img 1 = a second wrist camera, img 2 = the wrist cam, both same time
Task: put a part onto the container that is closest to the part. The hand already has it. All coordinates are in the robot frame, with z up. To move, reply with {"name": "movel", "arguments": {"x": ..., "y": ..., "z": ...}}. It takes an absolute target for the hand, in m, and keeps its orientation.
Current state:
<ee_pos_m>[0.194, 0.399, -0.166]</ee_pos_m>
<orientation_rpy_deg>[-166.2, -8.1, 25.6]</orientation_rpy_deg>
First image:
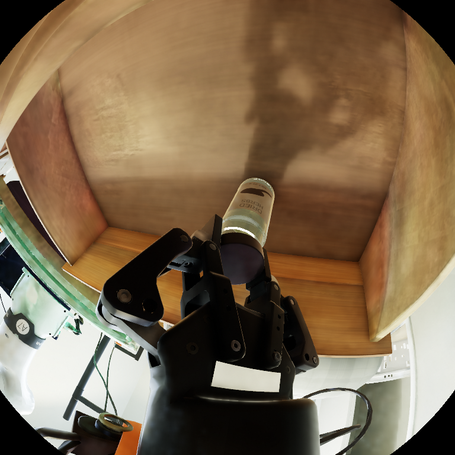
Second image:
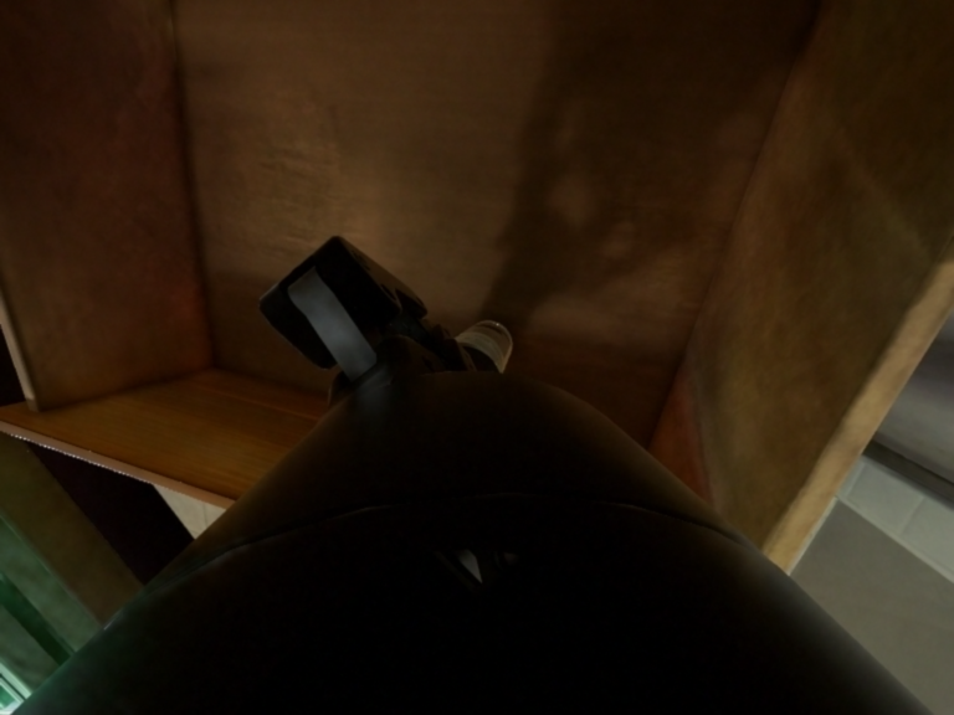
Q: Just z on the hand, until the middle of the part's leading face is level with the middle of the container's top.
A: {"name": "movel", "arguments": {"x": 0.194, "y": 0.399, "z": -0.175}}
